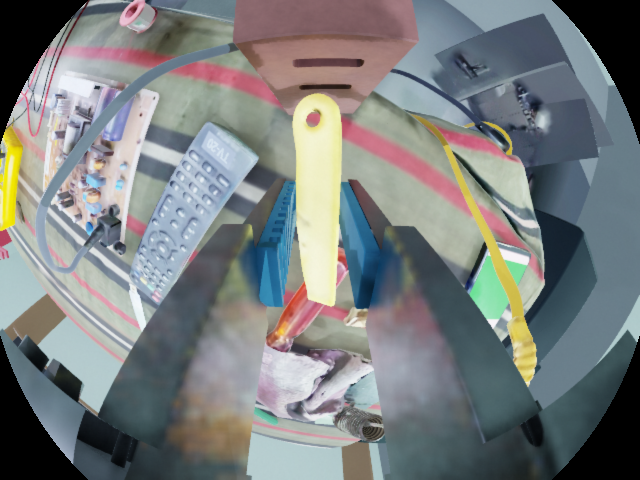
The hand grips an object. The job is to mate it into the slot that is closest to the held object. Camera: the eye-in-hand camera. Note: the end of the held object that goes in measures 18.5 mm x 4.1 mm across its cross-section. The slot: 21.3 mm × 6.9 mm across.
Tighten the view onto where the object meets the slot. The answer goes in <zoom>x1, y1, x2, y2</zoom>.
<zoom>150, 10, 400, 260</zoom>
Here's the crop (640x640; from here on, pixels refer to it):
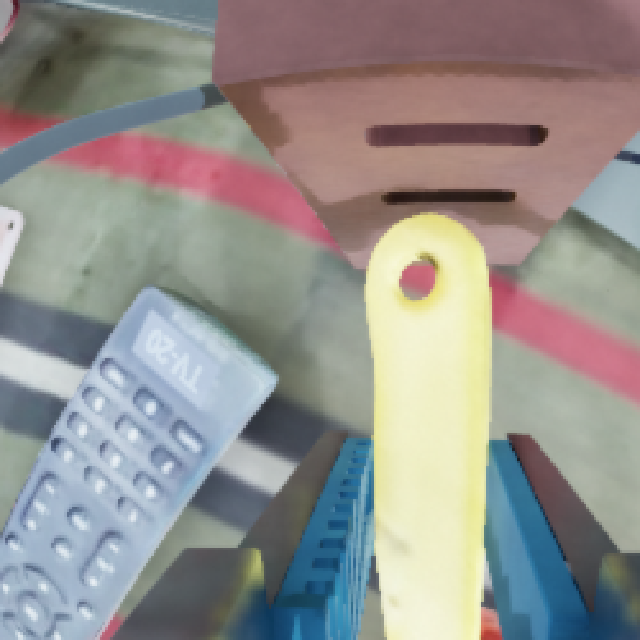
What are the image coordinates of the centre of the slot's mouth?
(449, 196)
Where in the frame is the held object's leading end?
(425, 215)
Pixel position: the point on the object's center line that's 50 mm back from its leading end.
(431, 542)
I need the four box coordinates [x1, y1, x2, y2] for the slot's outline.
[381, 190, 517, 203]
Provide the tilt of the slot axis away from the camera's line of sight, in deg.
72.6°
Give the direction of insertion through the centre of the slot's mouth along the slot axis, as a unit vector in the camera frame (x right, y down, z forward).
[-0.03, -0.93, -0.35]
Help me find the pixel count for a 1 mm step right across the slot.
6.3
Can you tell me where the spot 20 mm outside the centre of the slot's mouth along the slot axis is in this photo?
(452, 314)
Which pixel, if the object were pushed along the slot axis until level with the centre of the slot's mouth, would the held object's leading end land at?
(424, 181)
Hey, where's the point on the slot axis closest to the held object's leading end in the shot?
(450, 227)
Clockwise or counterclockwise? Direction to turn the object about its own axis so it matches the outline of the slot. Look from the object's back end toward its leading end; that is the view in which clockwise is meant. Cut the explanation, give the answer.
clockwise
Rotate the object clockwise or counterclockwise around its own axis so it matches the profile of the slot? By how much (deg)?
clockwise, 21.8°
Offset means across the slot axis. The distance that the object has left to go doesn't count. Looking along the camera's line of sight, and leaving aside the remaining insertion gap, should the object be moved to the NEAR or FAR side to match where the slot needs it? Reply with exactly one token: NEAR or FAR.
FAR
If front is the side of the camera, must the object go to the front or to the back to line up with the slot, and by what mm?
To the back, 8 mm.
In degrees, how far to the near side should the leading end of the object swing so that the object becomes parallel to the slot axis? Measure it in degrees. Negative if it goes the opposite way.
-0.7
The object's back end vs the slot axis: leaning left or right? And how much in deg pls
left, 0.8°
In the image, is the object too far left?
Yes
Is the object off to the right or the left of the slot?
It's off to the left.
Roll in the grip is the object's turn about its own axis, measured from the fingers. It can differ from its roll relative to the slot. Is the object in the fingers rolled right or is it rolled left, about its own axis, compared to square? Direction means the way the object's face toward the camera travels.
left
